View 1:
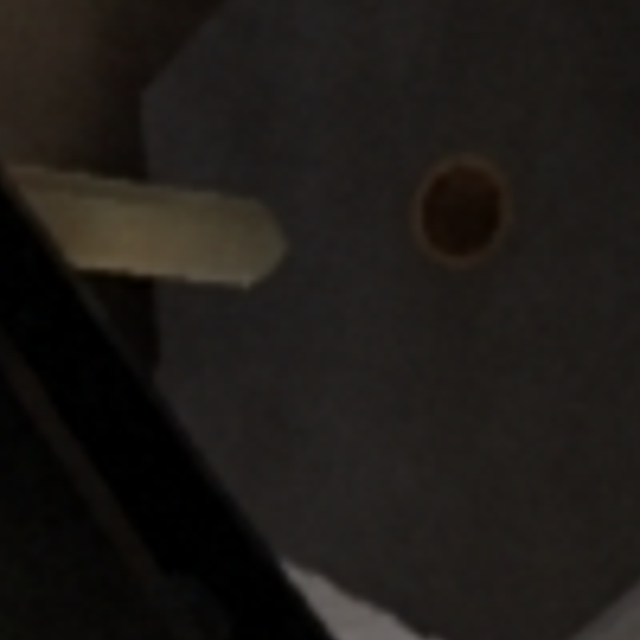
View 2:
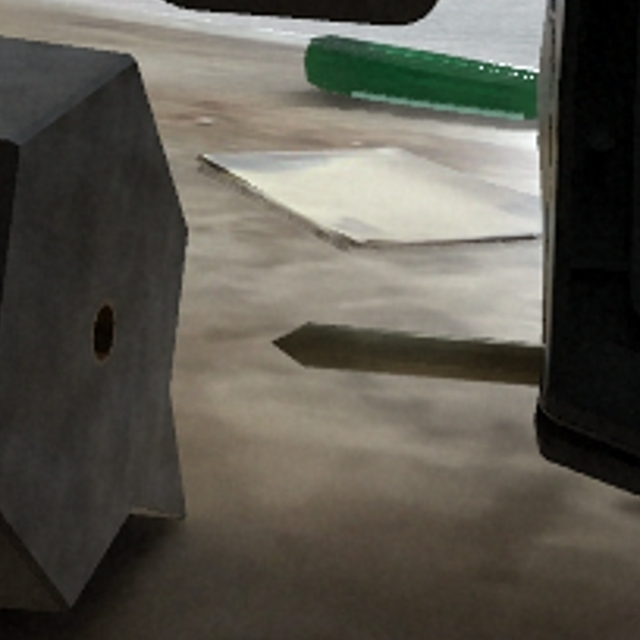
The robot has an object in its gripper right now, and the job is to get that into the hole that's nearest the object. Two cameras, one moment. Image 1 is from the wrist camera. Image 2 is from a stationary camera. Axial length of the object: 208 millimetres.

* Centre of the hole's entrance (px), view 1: x=461, y=210
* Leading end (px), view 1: x=286, y=247
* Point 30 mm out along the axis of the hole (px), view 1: x=41, y=88
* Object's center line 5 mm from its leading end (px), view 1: x=216, y=237
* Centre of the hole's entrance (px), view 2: x=104, y=332
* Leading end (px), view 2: x=270, y=342
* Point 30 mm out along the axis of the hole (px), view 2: x=466, y=372
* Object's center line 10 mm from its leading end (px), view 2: x=387, y=352
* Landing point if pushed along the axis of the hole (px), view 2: x=121, y=325
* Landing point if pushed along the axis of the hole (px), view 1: x=449, y=289
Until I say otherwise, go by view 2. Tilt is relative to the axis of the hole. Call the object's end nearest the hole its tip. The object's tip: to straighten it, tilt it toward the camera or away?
Away, by 5°.
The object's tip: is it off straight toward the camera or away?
Toward, by 5°.
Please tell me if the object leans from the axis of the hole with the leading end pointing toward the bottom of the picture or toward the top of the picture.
Down
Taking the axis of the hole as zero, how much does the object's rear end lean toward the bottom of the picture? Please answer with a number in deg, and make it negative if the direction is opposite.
-2
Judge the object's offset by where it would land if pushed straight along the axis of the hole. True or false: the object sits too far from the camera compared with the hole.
True
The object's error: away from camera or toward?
Away from the camera.
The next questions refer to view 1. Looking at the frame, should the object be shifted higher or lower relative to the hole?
Higher
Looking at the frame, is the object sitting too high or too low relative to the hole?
Too low
